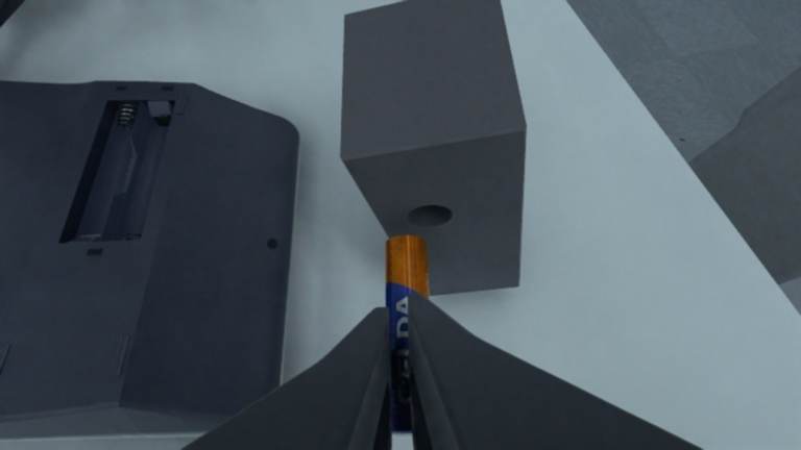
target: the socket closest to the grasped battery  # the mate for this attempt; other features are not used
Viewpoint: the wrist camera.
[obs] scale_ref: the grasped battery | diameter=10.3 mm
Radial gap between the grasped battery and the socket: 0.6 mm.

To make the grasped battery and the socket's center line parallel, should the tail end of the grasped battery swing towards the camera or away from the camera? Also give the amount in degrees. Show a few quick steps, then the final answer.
If it were straight, the grasped battery would be seen about 65° from end-on
It's seen about 65° from end-on
Its tail end leans 65 - 65 = 0°
Answer: 0°
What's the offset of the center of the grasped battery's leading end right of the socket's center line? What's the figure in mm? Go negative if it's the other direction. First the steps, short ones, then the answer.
Leading end at (405, 238), socket at (429, 216)
Gap along the axis ≈ 5.1 mm
Pushed straight in, it lands at (404, 220)
Its miss has a component of 25.2 px left
Scale that way ≈ 3.95 px/mm
Offset = 25.2 / 3.95 = 6.4 mm
Answer: -6.4
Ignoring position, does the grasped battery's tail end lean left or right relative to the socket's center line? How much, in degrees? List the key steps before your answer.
Leading end at (405, 238)
30 mm back along its center line: (409, 362)
If it were straight, that would be at (411, 362)
The difference has a component of 1.6 px left
At about 4.56 px/mm, that's 1.6 / 4.56 = 0.4 mm
Its tail end leans asin(0.4 / 30) = 1° that way, so its leading end points right
Answer: Left, 1°
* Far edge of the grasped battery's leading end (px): (406, 247)
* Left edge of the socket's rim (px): (406, 217)
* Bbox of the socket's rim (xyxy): [406, 205, 452, 226]
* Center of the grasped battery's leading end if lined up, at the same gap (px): (431, 234)
